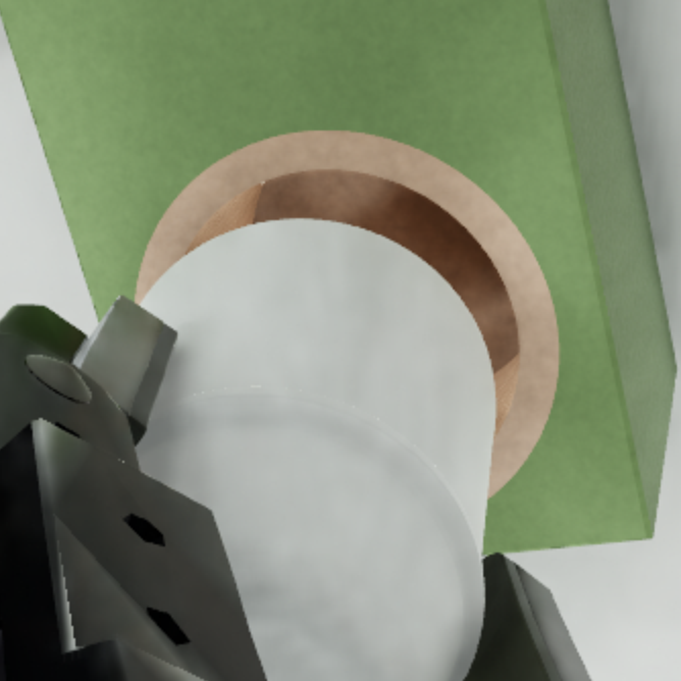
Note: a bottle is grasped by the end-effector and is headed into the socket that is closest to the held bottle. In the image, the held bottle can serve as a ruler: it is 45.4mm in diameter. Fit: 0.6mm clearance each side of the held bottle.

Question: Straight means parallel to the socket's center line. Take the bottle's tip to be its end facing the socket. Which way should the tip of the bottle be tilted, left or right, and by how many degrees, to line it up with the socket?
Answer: Right, 11 degrees
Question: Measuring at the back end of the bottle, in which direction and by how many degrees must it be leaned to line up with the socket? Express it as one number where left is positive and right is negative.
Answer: +11°
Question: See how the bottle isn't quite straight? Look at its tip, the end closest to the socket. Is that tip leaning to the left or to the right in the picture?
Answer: Left
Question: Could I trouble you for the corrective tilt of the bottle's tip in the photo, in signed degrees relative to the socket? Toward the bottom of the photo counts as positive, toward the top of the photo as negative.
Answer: -3°
